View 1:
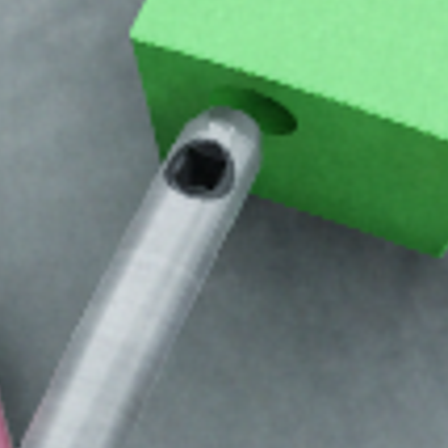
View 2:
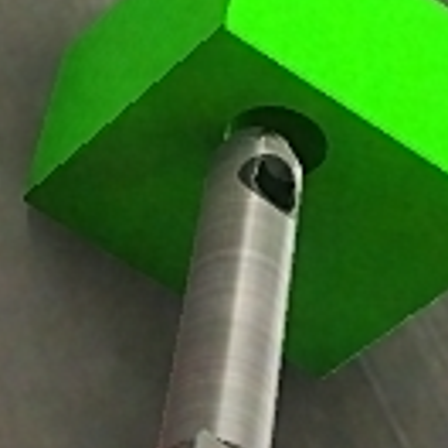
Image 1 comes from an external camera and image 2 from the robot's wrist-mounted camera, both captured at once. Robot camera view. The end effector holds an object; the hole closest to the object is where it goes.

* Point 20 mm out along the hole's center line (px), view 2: [251, 292]
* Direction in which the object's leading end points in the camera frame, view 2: [0.07, -0.48, 0.88]
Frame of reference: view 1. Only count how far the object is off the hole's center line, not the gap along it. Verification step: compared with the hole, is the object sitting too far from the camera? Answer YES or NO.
YES
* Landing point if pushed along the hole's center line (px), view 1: [240, 110]
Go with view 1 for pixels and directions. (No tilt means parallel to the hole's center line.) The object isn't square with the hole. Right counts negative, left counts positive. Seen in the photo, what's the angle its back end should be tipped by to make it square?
-5.3°
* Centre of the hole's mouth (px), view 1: [252, 111]
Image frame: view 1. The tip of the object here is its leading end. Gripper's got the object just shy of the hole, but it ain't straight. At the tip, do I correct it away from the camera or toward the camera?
Toward
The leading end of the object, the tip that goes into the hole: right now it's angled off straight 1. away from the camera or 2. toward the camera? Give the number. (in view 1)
1
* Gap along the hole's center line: 2 mm
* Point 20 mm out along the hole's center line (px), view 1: [190, 267]
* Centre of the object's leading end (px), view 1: [234, 123]
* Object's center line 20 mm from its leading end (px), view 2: [238, 281]
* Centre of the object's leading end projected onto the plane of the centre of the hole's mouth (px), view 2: [259, 139]
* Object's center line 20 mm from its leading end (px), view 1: [159, 267]
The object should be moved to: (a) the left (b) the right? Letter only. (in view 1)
b
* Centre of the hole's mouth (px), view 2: [276, 142]
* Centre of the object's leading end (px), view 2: [257, 152]
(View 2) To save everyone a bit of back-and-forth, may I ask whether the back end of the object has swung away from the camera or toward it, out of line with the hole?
Toward
